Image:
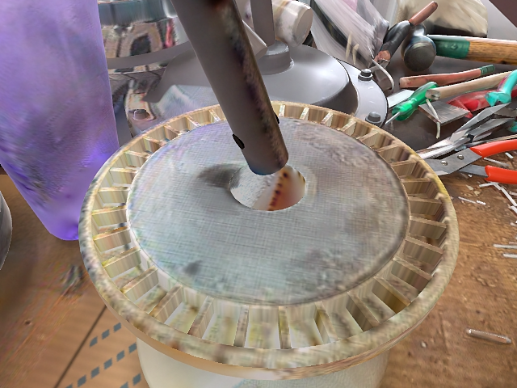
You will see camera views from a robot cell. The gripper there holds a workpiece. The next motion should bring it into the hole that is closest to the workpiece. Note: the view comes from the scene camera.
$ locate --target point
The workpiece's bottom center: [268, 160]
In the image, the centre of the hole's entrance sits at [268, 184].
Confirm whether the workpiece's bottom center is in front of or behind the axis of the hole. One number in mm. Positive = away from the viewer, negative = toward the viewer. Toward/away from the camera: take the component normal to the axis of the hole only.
-0.1
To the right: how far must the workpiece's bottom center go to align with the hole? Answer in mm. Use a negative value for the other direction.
0.0
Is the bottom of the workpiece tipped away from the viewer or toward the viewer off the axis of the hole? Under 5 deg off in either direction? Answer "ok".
Away
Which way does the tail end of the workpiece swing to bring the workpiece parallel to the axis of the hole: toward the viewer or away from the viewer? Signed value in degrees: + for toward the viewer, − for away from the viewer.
-7.3
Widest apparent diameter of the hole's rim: 77 px
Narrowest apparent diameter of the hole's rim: 50 px
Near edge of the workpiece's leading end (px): [269, 175]
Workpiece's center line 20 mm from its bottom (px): [249, 113]
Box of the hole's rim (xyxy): [229, 161, 306, 211]
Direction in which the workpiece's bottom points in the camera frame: [0.31, 0.63, 0.71]
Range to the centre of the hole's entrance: 12.9 cm
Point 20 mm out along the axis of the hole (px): [269, 136]
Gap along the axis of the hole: 10.4 mm
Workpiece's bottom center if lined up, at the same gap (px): [268, 160]
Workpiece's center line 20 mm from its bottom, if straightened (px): [270, 106]
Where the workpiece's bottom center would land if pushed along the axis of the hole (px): [268, 184]
